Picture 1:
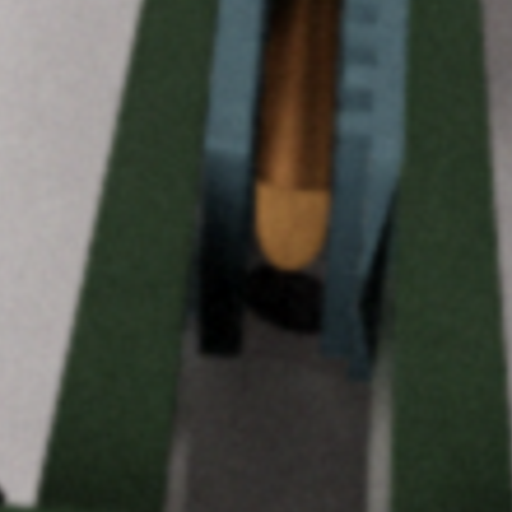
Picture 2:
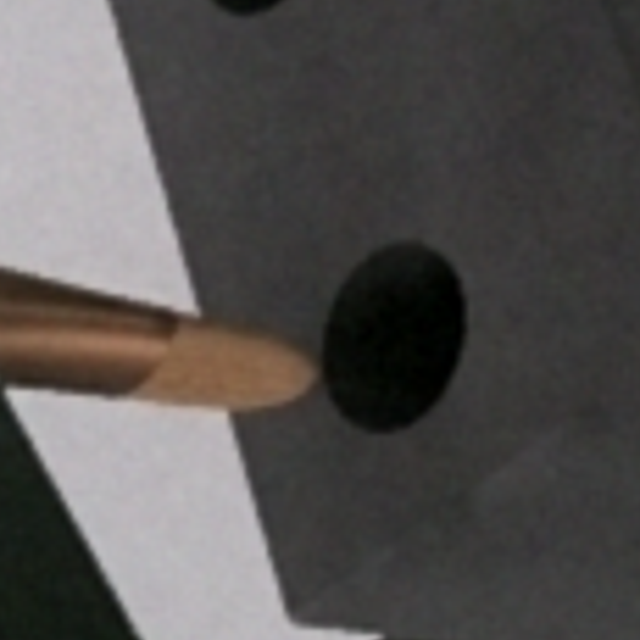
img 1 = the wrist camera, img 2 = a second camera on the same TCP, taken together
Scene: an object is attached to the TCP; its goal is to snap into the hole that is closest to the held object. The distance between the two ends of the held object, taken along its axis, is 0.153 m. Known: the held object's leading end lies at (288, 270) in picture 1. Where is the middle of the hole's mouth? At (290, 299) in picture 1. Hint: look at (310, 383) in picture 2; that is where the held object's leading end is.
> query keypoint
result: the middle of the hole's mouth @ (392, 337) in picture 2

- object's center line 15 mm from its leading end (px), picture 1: (301, 114)
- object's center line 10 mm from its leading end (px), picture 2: (113, 348)
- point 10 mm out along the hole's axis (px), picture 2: (236, 305)
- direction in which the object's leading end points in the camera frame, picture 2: [0.85, 0.18, 0.50]
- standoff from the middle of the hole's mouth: 4.9 mm
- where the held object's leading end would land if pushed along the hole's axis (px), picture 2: (385, 396)
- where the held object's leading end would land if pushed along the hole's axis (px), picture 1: (273, 311)
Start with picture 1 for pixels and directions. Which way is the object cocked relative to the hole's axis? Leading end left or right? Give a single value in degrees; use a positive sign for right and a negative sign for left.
14
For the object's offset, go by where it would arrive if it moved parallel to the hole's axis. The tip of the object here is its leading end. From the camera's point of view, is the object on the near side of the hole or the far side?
The near side.
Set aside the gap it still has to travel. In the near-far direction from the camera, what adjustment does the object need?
Move it farther from the camera.
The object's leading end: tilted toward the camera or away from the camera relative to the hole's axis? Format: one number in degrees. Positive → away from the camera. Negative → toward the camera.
-7
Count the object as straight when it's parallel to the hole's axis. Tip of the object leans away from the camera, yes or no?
No
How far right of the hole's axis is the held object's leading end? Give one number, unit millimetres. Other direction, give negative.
-1.1
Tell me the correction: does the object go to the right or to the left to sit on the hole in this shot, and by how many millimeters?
To the right, 1.1 millimeters
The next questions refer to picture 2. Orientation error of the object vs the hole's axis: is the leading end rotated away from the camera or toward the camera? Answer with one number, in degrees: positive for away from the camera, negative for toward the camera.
-15
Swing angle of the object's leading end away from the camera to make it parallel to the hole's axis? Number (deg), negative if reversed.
15
